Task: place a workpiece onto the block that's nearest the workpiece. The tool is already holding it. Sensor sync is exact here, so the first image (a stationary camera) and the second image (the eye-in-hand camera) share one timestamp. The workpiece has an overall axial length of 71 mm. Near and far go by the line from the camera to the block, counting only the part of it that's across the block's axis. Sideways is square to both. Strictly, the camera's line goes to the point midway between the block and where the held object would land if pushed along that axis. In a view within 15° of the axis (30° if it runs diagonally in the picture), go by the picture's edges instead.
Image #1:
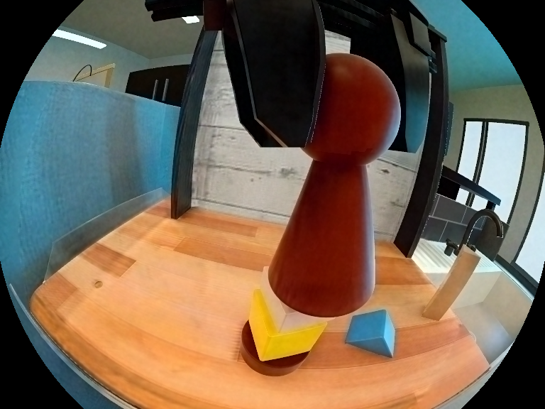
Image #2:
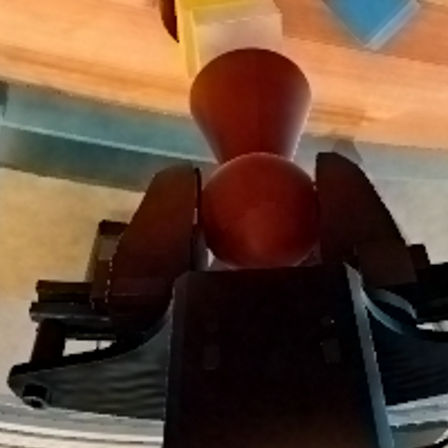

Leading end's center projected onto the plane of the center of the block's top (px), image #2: x=243, y=80
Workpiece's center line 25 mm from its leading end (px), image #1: x=332, y=213

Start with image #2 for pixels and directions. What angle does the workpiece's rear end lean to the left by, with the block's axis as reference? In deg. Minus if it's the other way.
+9

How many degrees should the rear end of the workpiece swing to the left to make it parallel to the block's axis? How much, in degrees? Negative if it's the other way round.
-9

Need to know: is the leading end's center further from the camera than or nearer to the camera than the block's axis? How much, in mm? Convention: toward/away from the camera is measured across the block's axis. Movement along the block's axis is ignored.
8.6 mm further
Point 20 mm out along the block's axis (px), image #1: x=317, y=244
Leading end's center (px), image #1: x=321, y=275
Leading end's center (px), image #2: x=250, y=99
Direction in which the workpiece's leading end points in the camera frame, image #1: [-0.01, 0.93, 0.36]
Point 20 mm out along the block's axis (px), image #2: x=254, y=89
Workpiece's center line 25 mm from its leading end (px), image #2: x=253, y=144
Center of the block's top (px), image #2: x=241, y=58
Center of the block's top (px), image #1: x=303, y=283

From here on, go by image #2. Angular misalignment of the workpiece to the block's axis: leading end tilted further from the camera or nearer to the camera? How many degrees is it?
4° further

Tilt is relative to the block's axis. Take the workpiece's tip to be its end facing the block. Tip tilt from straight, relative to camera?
4° away from the camera.
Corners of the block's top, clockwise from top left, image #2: x=194, y=26, x=281, y=13, x=285, y=86, x=203, y=100
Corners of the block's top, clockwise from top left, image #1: x=262, y=265, x=315, y=260, x=347, y=299, x=285, y=314
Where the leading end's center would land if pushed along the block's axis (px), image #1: x=312, y=297

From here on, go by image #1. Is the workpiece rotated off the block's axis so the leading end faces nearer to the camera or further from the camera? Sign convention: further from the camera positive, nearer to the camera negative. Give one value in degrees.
+5

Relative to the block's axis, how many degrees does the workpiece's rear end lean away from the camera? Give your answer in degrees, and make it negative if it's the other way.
-5
